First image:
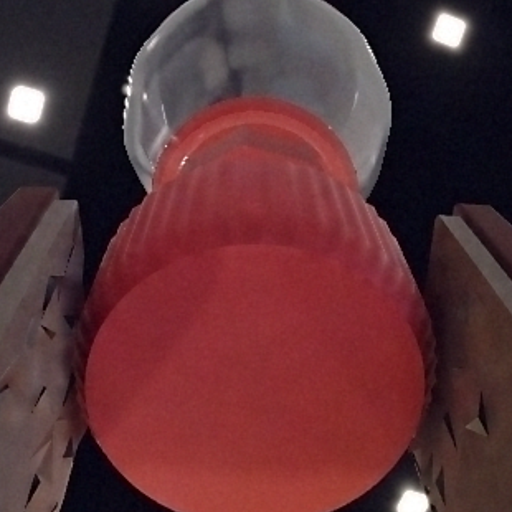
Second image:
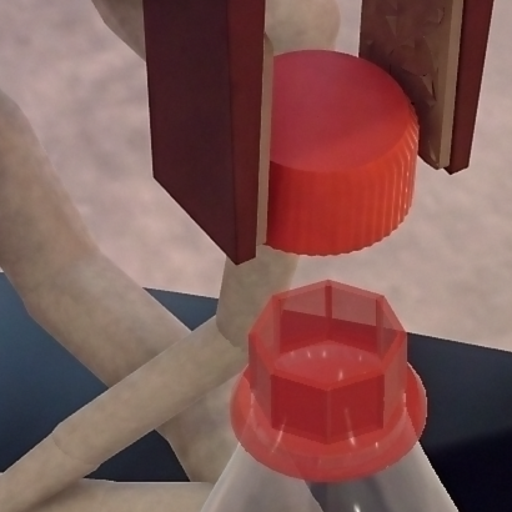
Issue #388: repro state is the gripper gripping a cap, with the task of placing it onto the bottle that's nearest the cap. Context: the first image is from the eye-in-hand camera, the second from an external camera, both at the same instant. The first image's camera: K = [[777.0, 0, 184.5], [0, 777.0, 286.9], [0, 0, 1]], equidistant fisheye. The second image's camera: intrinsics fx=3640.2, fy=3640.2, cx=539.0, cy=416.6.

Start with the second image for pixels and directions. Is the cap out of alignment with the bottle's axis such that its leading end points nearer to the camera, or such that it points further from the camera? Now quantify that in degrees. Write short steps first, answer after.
If it were straight, the cap would be seen about 48° from end-on
It's seen about 46° from end-on
Its rear end leans 48 - 46 = 2° nearer to the camera, so its leading end points further from the camera
Final answer: Further, 2°
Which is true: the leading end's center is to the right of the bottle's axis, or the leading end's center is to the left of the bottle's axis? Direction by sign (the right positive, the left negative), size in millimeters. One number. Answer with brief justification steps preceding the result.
Leading end at (315, 186), bottle at (327, 334)
Gap along the axis ≈ 29.2 mm
Pushed straight on, it lands at (317, 322)
Its miss has a component of 10.5 px to the left
Scale that way ≈ 6.31 px/mm
Offset = 10.5 / 6.31 = 1.7 mm
Final answer: -1.7
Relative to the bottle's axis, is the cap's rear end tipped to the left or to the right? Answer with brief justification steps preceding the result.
Leading end at (315, 186)
10 mm back along its center line: (317, 138)
If it were straight, that would be at (314, 137)
The difference has a component of 3.1 px to the right
At about 6.62 px/mm, that's 3.1 / 6.62 = 0.5 mm
Its rear end leans asin(0.5 / 10) = 3° that way, so its leading end points to the left
Final answer: Right
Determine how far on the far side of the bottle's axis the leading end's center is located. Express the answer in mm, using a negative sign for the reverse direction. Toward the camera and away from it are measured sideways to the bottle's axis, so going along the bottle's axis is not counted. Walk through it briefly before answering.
The second image: leading end at (315, 186), bottle at (327, 334)
The first image: leading end at (253, 308), bottle at (254, 236)
Let g be the gap along the axis, d the offset away from the second image's camera, and s the offset to the right in the second image
s ≈ -1.7 mm
In the second image it looks 22.6 mm out along the axis: 0.71 g + 0.7 d = 22.6
In the first image it looks 6.9 mm out along the axis: 0.34 g - 0.77 d + 0.54 s = 6.9
Solving: g = 29.2 mm, d = 2.7 mm
Final answer: 2.7
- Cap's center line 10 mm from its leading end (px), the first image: (254, 363)
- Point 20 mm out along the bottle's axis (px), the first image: (252, 298)
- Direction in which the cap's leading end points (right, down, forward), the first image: [0.07, -0.44, 0.90]
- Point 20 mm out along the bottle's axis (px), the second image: (326, 242)
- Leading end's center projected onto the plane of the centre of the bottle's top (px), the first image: (255, 214)
